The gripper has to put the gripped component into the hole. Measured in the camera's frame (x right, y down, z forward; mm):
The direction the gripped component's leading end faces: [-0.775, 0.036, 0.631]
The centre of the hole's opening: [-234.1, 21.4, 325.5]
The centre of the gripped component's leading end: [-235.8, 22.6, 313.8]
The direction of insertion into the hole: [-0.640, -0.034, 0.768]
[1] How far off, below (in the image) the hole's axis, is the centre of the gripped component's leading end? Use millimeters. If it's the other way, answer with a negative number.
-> 1

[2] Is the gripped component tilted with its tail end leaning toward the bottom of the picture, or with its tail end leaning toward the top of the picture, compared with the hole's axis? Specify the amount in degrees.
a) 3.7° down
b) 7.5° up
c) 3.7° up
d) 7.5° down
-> c

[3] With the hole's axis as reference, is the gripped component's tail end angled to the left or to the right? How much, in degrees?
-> 11.2° right

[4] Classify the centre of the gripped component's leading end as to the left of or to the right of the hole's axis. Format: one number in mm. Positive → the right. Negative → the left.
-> -9
